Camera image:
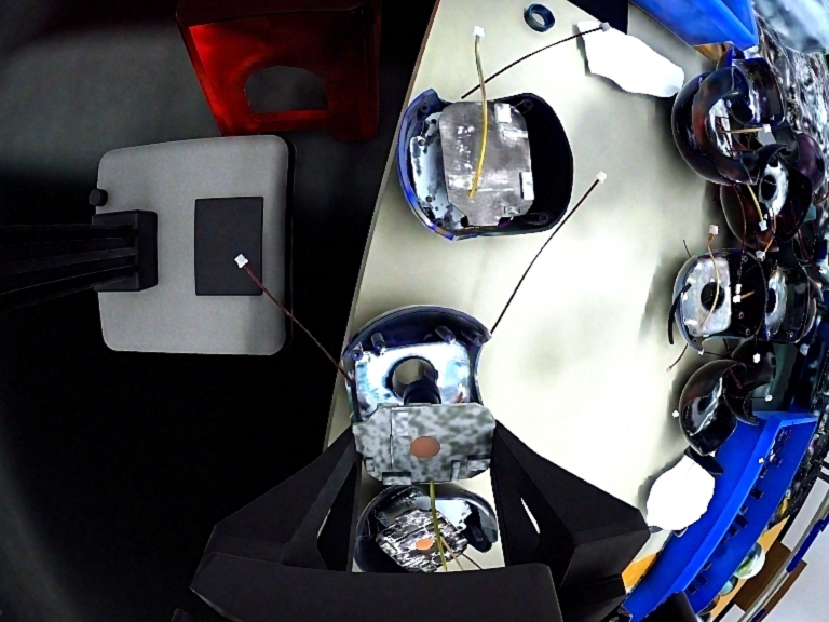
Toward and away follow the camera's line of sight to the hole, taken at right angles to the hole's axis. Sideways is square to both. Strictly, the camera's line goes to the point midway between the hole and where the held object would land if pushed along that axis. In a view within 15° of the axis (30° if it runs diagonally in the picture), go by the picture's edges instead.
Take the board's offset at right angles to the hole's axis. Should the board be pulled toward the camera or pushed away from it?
pushed
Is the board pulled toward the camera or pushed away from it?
pulled
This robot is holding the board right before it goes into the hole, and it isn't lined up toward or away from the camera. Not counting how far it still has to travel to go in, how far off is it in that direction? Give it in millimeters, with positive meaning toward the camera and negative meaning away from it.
+5.6 mm
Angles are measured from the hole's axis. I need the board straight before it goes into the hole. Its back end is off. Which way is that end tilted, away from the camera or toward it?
Away from the camera.
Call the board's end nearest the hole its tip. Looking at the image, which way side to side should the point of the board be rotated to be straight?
Left
